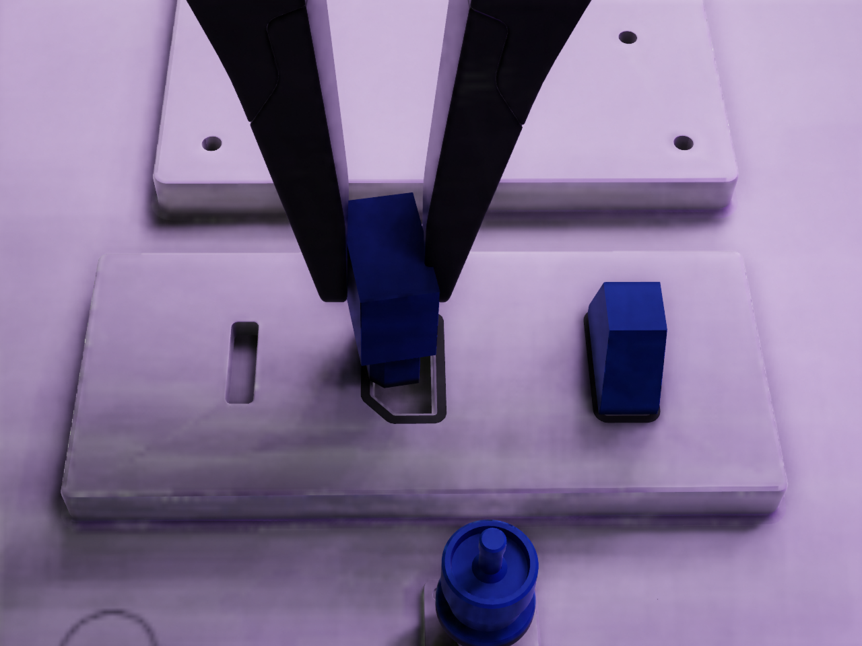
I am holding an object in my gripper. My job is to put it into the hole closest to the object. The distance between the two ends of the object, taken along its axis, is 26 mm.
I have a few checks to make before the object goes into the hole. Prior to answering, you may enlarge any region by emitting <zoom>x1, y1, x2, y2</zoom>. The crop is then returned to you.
<zoom>260, 190, 530, 460</zoom>
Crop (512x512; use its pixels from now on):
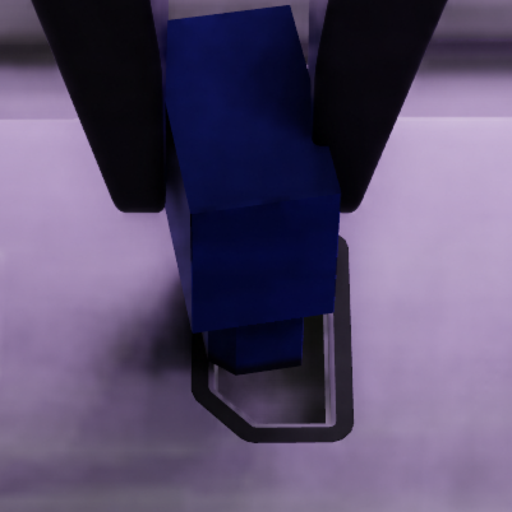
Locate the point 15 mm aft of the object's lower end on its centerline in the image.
(241, 191)
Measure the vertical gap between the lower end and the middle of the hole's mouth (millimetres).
1
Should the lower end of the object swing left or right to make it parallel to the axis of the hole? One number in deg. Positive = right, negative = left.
1
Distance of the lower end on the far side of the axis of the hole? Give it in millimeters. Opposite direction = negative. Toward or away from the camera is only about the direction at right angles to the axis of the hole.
3
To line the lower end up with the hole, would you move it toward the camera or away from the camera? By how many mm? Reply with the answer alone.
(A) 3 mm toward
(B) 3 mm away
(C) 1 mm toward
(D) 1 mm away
A
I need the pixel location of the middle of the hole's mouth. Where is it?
(271, 332)
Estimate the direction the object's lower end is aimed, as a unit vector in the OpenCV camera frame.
[-0.03, 0.62, 0.78]
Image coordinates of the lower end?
(239, 298)
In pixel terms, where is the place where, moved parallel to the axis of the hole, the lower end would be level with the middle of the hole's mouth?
(239, 302)
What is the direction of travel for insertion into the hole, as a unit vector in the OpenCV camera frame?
[-0.02, 0.58, 0.81]
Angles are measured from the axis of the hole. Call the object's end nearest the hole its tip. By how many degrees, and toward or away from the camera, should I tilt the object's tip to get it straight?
3 degrees, away from the camera.
